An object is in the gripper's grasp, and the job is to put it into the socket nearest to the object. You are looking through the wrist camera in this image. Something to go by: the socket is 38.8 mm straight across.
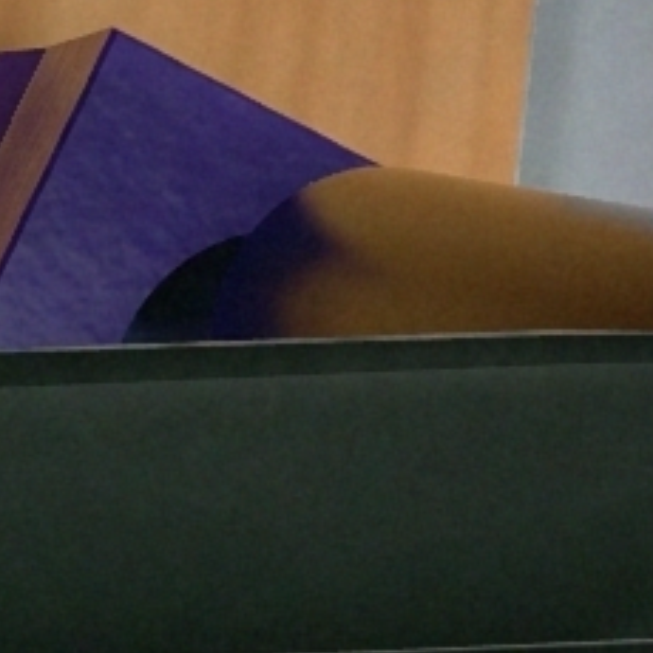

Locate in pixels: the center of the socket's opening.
(281, 406)
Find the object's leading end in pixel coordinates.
(378, 340)
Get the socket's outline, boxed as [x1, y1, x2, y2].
[107, 229, 446, 582]
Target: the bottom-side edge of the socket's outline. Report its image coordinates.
(239, 581)
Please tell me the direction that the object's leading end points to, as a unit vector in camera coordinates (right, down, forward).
[-0.33, -0.06, 0.94]
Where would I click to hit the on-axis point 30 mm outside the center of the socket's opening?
(373, 433)
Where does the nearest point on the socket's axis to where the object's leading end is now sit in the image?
(351, 427)
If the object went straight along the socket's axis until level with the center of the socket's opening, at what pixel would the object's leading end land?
(307, 327)
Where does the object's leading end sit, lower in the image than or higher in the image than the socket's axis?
Higher
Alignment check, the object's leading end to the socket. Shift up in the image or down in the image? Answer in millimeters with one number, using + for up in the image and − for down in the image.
-9.1
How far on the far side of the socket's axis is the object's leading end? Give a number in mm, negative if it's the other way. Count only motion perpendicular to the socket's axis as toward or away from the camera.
0.7
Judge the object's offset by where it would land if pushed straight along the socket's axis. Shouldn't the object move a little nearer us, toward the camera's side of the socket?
Yes
